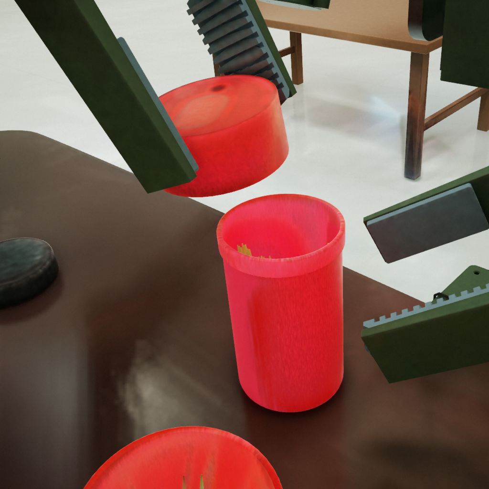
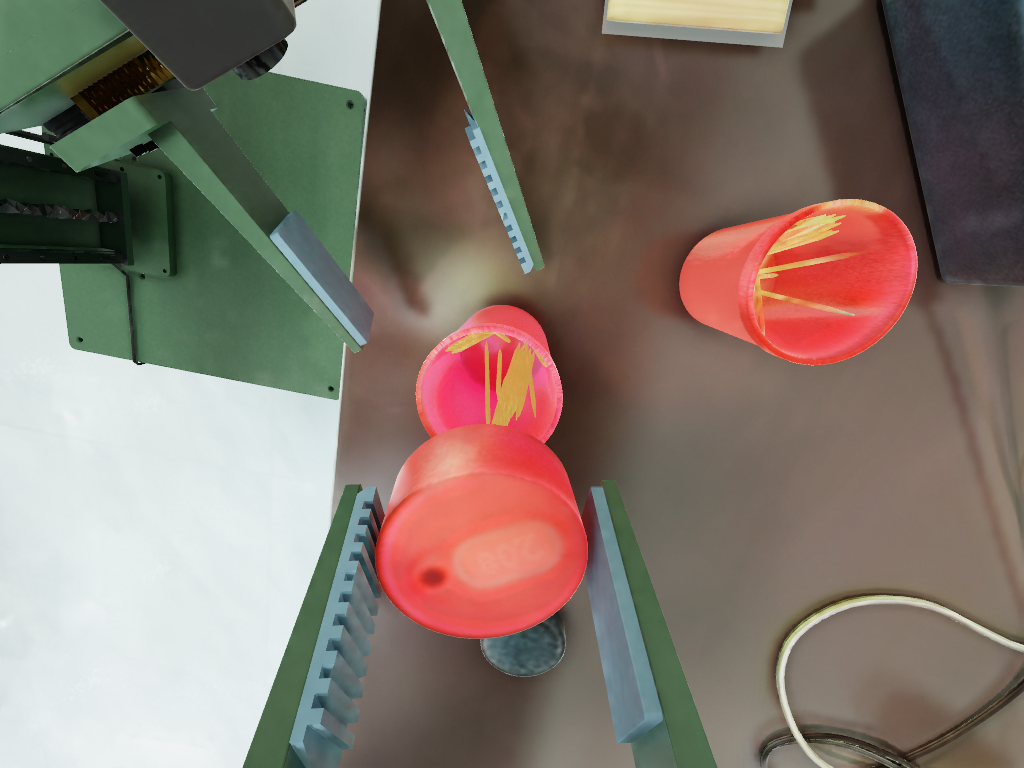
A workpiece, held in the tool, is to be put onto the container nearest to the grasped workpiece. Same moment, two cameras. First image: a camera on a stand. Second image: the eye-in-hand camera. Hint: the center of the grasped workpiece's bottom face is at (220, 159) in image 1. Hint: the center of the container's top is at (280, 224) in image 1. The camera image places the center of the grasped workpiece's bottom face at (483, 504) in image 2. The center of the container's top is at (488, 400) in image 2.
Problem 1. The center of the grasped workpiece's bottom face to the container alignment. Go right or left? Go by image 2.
left
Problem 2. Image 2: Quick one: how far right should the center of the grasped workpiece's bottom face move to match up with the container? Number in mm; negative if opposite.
-5.1
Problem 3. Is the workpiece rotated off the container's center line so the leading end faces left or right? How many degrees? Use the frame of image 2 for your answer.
left, 6°
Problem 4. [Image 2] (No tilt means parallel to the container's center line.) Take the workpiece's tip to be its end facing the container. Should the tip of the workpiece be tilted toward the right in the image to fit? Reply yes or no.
yes
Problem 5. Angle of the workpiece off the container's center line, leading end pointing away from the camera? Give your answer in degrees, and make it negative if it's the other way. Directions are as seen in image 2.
-2
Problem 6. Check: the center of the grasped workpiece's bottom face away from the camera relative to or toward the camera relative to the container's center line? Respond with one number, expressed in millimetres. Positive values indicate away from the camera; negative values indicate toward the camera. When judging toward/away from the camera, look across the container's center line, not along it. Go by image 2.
23.5
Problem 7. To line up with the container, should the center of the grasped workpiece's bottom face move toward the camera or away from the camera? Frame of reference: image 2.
toward
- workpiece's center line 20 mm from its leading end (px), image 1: (208, 109)
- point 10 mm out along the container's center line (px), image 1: (278, 200)
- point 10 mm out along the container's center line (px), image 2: (485, 411)
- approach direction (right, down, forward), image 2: [0.03, -0.29, 0.96]
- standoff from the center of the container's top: 22.1 mm
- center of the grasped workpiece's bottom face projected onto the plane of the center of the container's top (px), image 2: (490, 467)
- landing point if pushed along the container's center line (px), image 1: (227, 210)
